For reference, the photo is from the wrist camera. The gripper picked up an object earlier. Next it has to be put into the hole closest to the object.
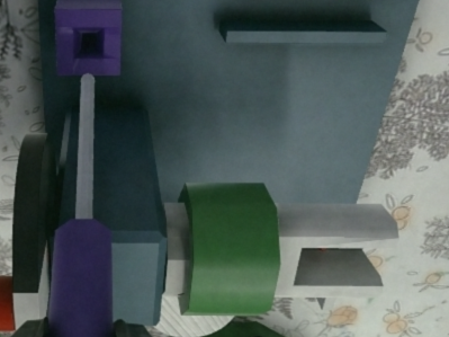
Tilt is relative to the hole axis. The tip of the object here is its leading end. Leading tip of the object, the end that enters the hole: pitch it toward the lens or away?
Away

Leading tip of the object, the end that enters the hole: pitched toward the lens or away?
Toward the lens

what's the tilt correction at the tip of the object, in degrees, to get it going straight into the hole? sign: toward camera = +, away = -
-12°

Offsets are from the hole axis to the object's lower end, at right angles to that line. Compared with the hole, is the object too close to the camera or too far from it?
Too far

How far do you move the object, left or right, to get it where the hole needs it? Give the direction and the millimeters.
0.7 mm left
